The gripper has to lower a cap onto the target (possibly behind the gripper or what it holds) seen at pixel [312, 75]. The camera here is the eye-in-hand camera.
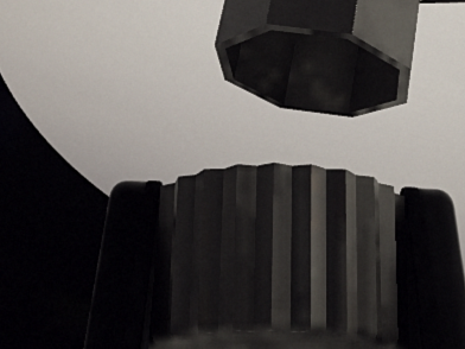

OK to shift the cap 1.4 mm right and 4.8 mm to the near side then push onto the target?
Not yet. Swing the cap's back end 9 degrees left, pivoting on its leading end. Then make that move, and slide it straight on.

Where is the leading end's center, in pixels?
(279, 206)

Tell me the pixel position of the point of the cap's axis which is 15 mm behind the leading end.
(277, 323)

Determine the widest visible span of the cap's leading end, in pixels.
254 px

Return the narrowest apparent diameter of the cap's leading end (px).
79 px

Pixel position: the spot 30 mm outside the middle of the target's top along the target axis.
(274, 299)

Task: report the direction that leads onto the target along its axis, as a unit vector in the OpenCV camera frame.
[0.17, -0.89, 0.43]

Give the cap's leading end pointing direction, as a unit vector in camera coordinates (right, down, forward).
[0.02, -0.89, 0.45]

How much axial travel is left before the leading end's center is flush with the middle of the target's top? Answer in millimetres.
17.2 mm

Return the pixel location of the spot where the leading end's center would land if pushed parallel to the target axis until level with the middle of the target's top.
(300, 88)
